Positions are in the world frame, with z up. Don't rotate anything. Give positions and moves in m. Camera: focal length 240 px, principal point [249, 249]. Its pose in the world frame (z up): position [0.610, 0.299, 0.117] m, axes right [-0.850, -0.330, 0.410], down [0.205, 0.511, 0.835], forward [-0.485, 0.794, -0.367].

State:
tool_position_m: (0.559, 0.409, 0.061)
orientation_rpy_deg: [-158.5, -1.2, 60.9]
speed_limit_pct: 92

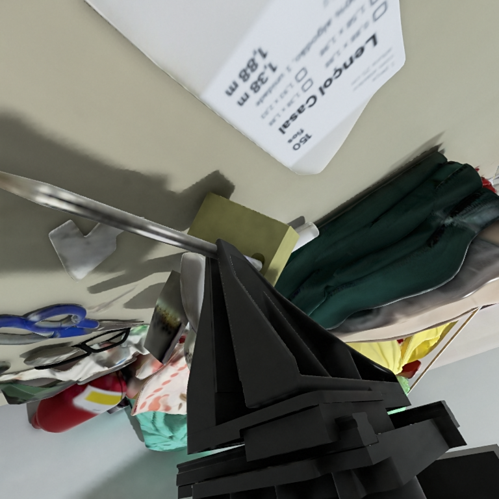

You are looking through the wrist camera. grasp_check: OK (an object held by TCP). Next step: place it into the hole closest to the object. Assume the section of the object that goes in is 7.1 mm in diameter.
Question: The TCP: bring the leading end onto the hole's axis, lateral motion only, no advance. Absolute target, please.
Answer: (0.559, 0.409, 0.057)
